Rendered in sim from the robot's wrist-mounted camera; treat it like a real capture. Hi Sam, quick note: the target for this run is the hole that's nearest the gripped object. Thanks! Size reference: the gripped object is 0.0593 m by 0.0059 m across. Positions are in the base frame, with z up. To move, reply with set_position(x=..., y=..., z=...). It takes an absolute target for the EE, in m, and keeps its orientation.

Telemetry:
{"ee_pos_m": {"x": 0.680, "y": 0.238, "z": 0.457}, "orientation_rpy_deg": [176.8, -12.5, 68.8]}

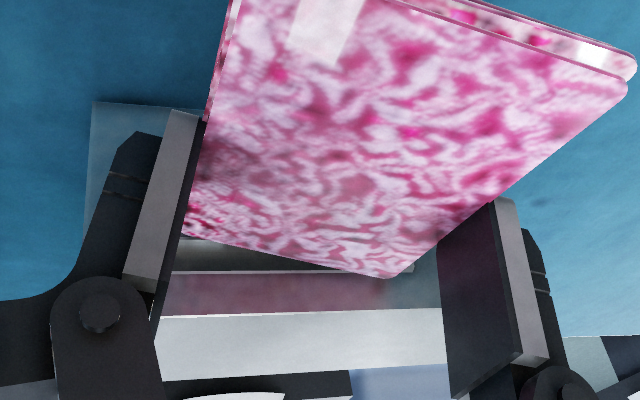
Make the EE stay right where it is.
set_position(x=0.680, y=0.238, z=0.457)
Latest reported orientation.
[176.8, -12.5, 68.8]
